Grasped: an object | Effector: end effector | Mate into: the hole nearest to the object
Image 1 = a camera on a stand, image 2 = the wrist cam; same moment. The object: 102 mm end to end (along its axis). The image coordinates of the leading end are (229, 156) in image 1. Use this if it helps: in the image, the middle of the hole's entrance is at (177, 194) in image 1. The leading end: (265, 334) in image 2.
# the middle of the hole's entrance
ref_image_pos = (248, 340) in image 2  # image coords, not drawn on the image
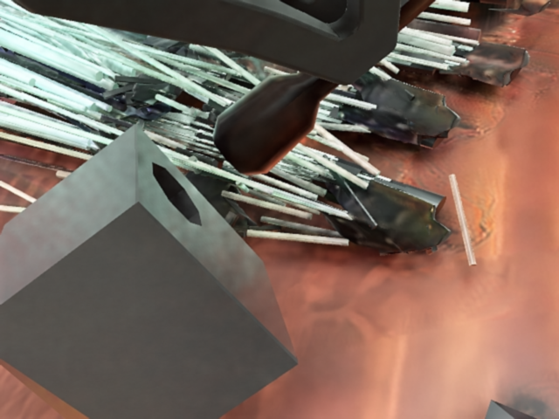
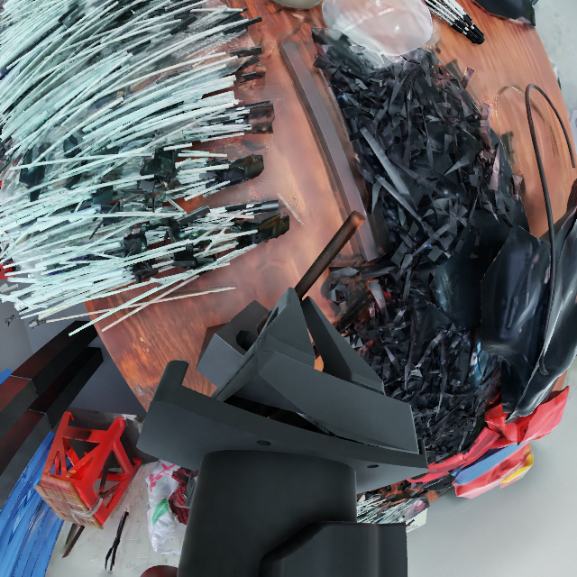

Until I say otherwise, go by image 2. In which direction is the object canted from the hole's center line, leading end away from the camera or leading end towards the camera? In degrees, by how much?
6 degrees away
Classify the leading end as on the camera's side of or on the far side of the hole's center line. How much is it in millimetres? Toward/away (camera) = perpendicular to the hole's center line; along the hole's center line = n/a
4 mm to the camera's side
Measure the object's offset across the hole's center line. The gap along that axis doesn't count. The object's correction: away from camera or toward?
Away from the camera.
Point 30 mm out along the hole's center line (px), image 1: (270, 124)
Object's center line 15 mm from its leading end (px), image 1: (276, 115)
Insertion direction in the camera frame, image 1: [-0.80, 0.58, 0.12]
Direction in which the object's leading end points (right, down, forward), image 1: [-0.76, 0.62, 0.20]
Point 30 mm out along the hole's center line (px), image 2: (266, 313)
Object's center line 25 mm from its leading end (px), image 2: (282, 312)
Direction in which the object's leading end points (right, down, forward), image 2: [-0.49, 0.65, 0.58]
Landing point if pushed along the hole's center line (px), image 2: (254, 349)
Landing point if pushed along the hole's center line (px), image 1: (171, 199)
